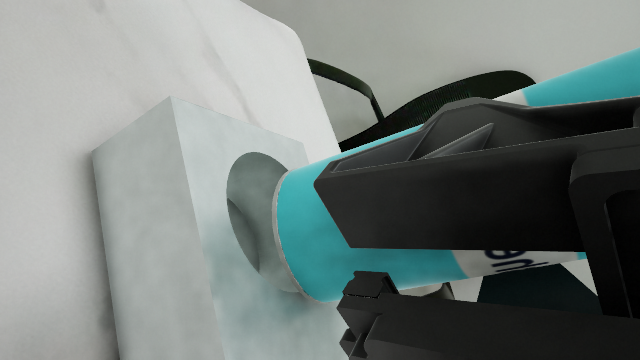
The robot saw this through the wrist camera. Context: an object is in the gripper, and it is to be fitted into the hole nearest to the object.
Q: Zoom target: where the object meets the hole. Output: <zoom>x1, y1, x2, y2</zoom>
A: <zoom>180, 90, 450, 360</zoom>
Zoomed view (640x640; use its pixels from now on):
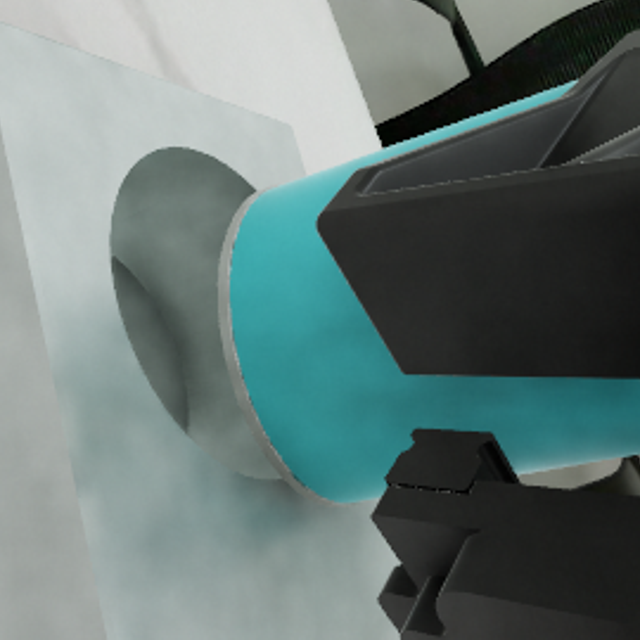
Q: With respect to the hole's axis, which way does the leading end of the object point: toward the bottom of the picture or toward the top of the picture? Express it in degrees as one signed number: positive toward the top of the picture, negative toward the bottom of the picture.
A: 6
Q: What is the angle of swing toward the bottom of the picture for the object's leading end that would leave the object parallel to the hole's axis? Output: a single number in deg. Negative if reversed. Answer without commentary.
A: 6
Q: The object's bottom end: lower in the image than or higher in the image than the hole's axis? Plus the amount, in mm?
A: 12.0 mm lower
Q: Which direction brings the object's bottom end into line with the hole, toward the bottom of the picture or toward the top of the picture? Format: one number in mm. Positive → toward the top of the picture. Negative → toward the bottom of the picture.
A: 12.0
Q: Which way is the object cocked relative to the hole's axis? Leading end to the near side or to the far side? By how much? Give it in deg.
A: 1 deg to the far side
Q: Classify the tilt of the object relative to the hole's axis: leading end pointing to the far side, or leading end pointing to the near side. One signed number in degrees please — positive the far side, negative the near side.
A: 1
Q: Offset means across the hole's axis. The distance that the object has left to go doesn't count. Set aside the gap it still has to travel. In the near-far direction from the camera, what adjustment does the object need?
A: Move it nearer the camera.
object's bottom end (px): [316, 340]
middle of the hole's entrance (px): [236, 305]
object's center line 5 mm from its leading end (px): [337, 335]
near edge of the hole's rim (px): [129, 342]
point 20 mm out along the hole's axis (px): [325, 266]
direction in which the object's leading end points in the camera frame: [-0.85, 0.28, 0.45]
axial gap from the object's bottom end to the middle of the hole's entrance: 3.8 mm
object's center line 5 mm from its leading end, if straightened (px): [337, 332]
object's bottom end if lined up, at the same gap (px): [252, 298]
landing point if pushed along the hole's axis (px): [300, 347]
